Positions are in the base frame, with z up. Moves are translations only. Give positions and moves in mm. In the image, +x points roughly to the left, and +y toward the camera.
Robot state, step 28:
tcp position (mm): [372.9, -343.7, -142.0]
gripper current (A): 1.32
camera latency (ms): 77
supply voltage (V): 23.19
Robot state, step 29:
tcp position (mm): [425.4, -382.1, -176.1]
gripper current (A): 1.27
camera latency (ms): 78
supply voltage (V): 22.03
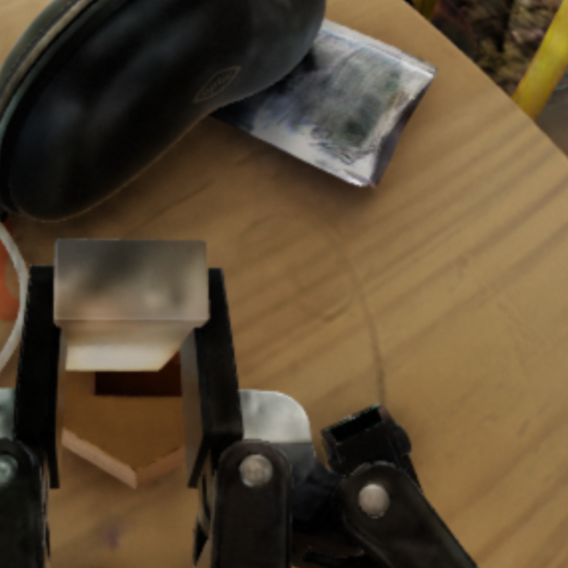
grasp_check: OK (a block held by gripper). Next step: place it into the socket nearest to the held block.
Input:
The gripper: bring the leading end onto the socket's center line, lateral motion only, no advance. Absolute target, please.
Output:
[418.3, -380.3, -176.1]
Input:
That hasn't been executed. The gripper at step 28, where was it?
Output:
[372.9, -343.7, -142.0]
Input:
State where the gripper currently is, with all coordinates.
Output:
[425.4, -382.1, -176.1]
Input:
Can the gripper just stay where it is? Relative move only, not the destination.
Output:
[0.0, 0.0, 0.0]
